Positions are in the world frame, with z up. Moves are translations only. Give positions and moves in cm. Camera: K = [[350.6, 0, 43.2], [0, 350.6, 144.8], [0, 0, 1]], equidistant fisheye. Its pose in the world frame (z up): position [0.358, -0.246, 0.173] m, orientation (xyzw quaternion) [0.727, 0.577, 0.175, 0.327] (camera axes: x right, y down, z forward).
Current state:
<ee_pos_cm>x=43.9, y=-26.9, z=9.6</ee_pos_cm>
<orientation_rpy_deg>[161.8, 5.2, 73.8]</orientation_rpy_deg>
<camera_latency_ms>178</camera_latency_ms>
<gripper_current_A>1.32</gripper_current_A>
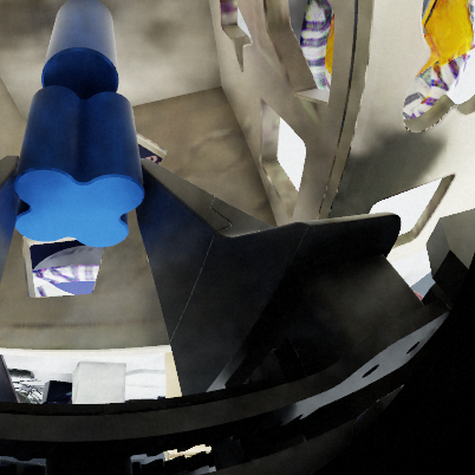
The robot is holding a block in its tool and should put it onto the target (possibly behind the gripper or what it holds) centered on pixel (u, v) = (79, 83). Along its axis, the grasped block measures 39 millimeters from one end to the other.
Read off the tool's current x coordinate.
43.9

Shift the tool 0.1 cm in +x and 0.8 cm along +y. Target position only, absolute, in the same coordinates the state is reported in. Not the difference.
x=44.0, y=-26.1, z=9.6
